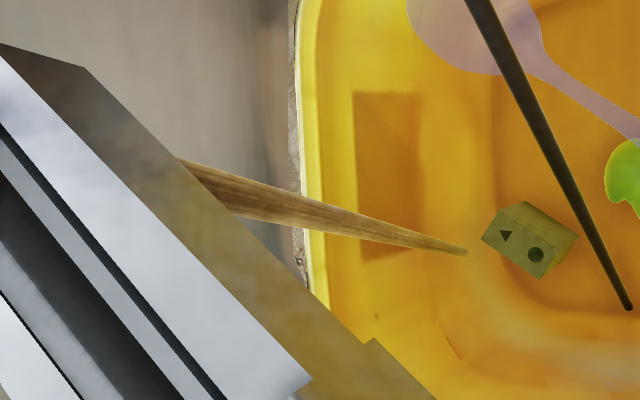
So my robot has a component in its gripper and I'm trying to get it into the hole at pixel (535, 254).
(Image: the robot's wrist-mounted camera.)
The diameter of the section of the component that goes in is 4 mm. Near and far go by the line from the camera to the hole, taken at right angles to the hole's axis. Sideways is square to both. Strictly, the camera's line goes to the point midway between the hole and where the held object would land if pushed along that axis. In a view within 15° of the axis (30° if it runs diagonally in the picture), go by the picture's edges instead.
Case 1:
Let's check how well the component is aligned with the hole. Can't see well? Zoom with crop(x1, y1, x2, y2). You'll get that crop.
crop(380, 170, 570, 360)
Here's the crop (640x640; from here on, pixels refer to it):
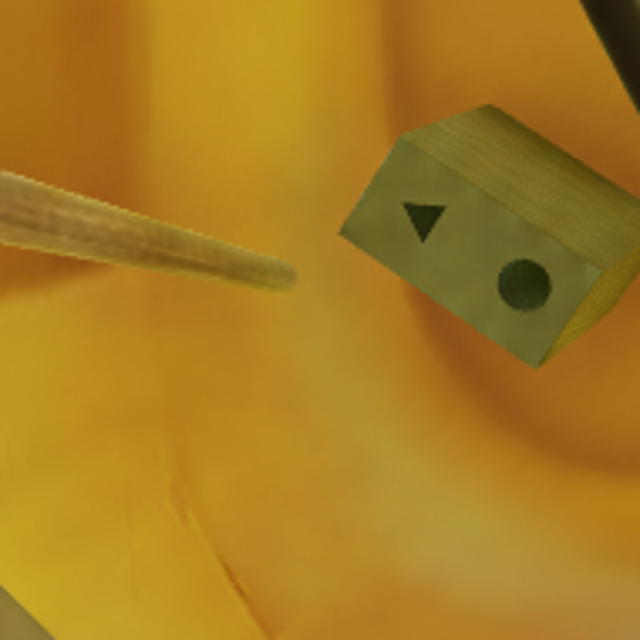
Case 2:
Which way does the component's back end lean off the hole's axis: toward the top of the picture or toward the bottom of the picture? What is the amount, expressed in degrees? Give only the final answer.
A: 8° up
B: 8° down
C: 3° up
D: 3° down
A
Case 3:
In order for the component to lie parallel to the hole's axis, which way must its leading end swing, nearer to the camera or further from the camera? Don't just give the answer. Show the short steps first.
Leading end at x=284, y=278
50 mm back along its center line: x=139, y=241
If it were straight, that would be at x=97, y=365
The difference has a component of 90.7 px nearer to the camera
At about 10.75 px/mm, that's 90.7 / 10.75 = 8.4 mm
Its back end leans asin(8.4 / 50) = 10° that way, so its leading end points further from the camera
So: Nearer
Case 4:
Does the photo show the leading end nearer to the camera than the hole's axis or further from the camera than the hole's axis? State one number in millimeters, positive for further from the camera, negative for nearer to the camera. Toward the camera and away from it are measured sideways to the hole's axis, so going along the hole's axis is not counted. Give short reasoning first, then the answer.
Leading end at x=284, y=278, hole at x=524, y=285
Gap along the axis ≈ 17.7 mm
Pushed straight in, it lands at x=335, y=254
Its miss has a component of 146.8 px further from the camera
Scale that way ≈ 9.04 px/mm
Offset = 146.8 / 9.04 = 16.2 mm
So: 16.2
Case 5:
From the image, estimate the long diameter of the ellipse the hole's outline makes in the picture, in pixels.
56
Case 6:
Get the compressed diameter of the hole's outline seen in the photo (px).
51
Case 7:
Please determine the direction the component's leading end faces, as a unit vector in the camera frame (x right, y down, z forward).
[0.42, 0.13, 0.90]
